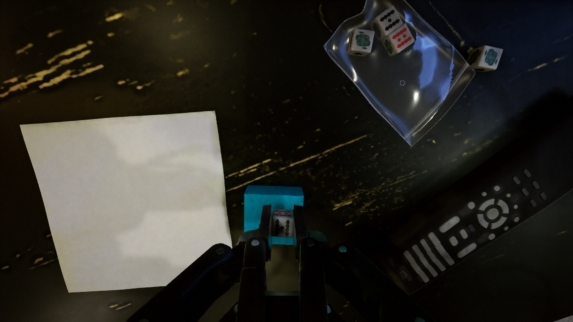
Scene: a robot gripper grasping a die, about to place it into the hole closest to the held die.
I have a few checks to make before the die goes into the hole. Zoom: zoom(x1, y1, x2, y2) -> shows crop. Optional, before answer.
zoom(240, 170, 340, 270)
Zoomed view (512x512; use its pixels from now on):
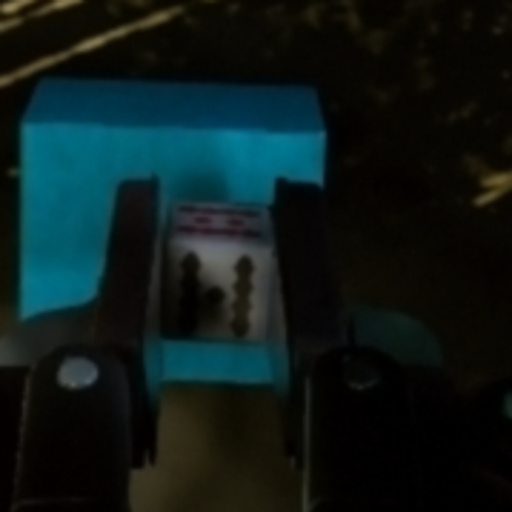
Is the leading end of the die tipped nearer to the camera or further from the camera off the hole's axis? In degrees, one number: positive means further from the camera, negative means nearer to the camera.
0
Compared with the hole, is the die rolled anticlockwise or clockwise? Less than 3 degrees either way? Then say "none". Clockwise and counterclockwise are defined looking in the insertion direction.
none
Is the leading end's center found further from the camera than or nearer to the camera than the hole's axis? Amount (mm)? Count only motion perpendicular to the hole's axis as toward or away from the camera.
Nearer, 6.4 mm
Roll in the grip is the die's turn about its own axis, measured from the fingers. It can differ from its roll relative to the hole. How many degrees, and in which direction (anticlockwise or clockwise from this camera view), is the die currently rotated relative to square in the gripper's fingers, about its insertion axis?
3°, clockwise
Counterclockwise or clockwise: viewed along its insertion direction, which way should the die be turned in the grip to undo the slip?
It should be turned counterclockwise in the grip.
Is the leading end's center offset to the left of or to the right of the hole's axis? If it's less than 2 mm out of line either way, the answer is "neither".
Left
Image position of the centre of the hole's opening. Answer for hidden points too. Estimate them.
[231, 254]
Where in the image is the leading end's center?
[215, 249]
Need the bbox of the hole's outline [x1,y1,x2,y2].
[175, 201, 287, 305]
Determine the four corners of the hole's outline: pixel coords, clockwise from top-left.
[178, 201], [287, 205], [282, 305], [175, 302]
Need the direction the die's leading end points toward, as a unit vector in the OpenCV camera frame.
[-0.01, -0.20, 0.98]
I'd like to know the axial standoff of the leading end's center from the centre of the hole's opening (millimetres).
12.1 mm
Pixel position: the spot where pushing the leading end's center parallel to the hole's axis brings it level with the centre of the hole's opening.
[215, 217]
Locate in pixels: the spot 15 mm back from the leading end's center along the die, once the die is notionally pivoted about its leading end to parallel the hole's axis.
[215, 294]
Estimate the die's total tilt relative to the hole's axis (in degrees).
1 degree
